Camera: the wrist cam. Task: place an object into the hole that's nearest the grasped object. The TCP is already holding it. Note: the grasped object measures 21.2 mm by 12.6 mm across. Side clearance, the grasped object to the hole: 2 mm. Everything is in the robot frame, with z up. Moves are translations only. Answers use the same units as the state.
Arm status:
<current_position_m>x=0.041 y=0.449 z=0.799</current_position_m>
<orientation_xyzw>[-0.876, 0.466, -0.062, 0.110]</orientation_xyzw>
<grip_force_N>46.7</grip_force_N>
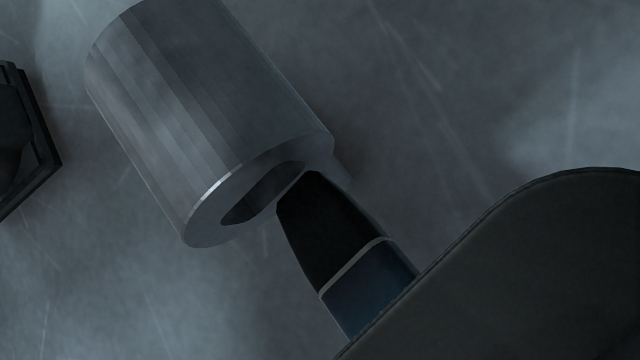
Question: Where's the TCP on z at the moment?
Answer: 0.799
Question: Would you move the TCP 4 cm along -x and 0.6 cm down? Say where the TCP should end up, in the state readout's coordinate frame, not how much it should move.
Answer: x=0.001 y=0.449 z=0.793
